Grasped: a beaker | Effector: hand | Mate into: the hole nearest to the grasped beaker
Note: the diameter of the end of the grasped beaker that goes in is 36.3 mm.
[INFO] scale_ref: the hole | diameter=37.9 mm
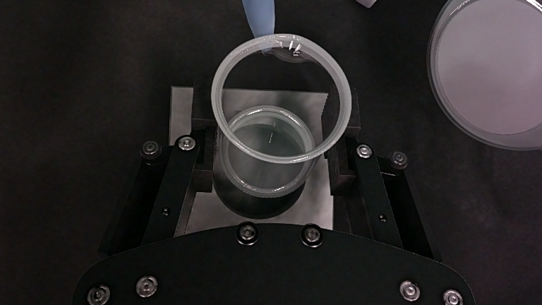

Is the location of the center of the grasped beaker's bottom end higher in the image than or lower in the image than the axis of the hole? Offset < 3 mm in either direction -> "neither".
higher
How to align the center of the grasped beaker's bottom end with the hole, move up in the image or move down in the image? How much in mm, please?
down, 7.3 mm
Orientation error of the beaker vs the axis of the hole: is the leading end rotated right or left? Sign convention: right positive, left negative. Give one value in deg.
-1.4
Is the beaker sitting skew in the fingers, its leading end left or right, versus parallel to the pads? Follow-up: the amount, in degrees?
left, 0.4°
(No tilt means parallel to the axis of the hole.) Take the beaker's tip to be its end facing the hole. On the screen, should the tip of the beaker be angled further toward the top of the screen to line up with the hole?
Yes
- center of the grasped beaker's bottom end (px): [267, 152]
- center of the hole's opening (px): [259, 171]
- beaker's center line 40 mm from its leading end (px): [279, 106]
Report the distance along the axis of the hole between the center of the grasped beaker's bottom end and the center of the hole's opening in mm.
Hard to tell from nearly end-on: roughly 0 to 13 mm. A side view would settle it.
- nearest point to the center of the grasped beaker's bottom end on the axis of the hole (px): [260, 171]
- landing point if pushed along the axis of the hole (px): [265, 152]
